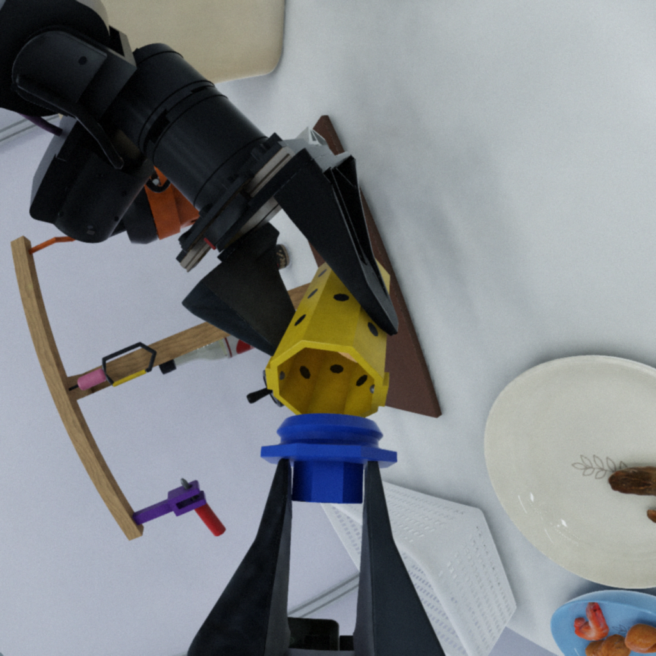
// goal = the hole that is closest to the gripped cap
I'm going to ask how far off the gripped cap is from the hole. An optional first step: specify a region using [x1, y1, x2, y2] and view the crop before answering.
[240, 340, 470, 570]
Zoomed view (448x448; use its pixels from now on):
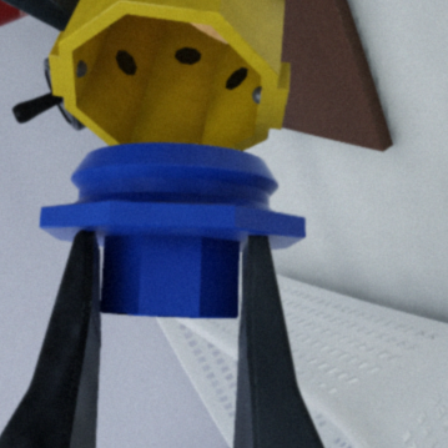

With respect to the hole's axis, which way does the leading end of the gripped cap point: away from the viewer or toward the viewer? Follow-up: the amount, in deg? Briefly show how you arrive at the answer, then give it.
If it were straight, the gripped cap would be seen about 50° from end-on
It's seen about 78° from end-on
Its back end leans 78 - 50 = 28° away from the viewer, so its leading end points toward the viewer
Final answer: toward, 28°

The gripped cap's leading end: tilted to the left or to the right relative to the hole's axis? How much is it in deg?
left, 11°

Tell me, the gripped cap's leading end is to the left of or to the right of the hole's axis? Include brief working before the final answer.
Leading end at [175, 164], hole at [165, 94]
Gap along the axis ≈ 18.7 mm
Pushed straight in, it lands at [190, 98]
Its miss has a component of 25.3 px to the right
Scale that way ≈ 4.74 px/mm
Offset = 25.3 / 4.74 = 5.3 mm
Final answer: right

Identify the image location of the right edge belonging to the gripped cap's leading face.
[268, 168]

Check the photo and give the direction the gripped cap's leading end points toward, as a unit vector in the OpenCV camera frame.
[0.04, -0.88, 0.48]

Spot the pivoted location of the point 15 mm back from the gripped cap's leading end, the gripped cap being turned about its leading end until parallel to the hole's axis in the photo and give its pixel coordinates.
[160, 227]
